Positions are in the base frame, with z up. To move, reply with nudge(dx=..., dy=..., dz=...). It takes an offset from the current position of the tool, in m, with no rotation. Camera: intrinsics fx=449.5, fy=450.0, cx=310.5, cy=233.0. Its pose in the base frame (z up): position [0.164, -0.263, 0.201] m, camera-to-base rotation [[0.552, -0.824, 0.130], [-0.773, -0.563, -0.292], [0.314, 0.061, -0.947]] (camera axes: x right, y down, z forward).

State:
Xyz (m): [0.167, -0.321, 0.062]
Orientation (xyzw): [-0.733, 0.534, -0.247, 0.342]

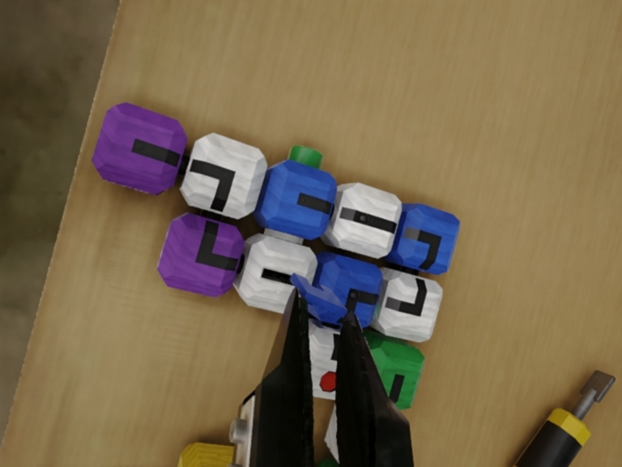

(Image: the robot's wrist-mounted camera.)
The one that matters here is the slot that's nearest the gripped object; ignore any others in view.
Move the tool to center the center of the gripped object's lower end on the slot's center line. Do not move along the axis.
nudge(dx=-0.004, dy=0.004, dz=0.000)
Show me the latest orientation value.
[-0.733, 0.534, -0.247, 0.342]
